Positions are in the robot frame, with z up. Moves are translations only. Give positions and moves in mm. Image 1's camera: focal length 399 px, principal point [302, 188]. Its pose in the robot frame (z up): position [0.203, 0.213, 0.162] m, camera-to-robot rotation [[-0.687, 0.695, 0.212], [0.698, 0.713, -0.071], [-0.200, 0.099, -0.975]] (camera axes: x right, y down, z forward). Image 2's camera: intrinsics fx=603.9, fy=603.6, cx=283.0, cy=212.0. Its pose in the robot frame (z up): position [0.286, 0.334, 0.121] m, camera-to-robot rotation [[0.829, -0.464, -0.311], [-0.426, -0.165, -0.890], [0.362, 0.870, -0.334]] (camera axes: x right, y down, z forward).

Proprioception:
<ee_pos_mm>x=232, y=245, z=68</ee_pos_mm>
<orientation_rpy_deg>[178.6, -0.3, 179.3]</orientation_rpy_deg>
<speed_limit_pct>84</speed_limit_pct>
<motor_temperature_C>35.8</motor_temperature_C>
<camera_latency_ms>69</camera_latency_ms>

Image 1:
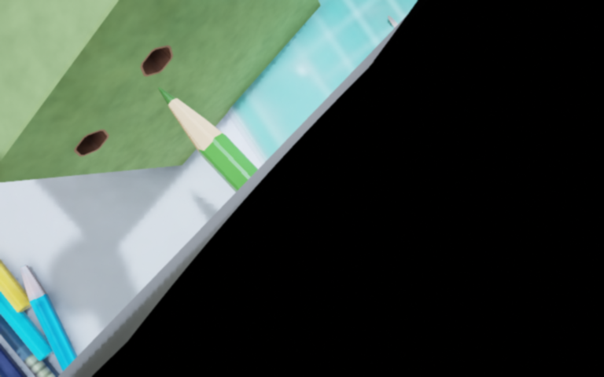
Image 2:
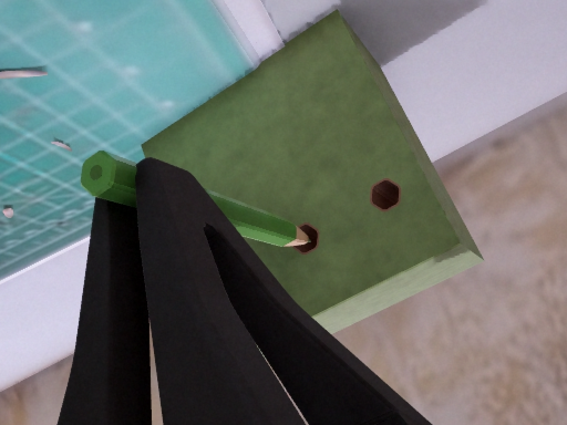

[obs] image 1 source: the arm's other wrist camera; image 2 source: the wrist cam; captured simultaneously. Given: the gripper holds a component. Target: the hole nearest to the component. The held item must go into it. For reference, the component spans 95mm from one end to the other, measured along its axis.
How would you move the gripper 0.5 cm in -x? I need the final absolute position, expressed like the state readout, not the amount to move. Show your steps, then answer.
Now at x=232, y=245, z=68
Move by x=-5, y=0, z=0
x: 232 - 5 = 227
y: 245 + 0 = 245
z: 68 + 0 = 68
Answer: x=227, y=245, z=68

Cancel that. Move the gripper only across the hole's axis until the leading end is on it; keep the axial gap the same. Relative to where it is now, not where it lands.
x=-4, y=0, z=-4
